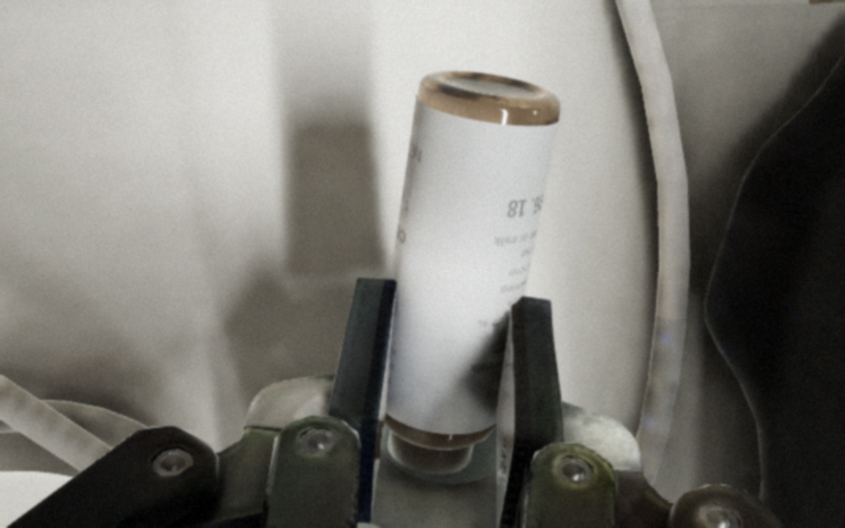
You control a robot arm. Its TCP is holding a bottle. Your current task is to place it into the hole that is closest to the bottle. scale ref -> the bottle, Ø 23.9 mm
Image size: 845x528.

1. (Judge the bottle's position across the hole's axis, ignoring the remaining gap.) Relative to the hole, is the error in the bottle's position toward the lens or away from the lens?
Toward the lens

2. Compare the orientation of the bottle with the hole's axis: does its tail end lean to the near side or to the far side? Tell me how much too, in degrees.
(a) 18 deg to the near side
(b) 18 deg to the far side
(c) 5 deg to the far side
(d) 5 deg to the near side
c

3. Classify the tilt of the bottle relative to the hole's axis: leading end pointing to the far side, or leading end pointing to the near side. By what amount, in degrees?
Near side, 5 deg

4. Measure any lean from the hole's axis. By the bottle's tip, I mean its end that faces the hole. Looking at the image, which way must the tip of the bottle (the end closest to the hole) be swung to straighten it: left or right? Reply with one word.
right

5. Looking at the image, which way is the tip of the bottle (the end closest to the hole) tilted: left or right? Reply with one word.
left

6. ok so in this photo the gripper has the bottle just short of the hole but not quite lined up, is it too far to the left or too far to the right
too far to the left

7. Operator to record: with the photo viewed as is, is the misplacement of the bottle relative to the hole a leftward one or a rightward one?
Leftward

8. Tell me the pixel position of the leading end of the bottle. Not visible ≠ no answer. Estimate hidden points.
(429, 450)

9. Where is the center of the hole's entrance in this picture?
(443, 442)

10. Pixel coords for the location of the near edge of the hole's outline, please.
(438, 482)

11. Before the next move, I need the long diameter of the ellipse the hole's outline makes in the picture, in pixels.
127 px

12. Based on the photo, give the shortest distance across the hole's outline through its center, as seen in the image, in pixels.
77 px

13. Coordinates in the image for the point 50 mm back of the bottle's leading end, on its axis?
(472, 199)

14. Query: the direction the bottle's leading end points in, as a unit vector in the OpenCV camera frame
[-0.14, 0.92, 0.36]

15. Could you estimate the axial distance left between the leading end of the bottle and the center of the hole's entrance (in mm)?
1.9 mm

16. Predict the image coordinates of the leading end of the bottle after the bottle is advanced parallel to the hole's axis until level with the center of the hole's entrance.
(428, 457)

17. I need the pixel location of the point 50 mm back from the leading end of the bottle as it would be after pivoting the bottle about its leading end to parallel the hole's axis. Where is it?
(459, 207)

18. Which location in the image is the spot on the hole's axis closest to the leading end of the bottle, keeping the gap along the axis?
(444, 434)

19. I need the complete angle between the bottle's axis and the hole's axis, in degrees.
6 deg
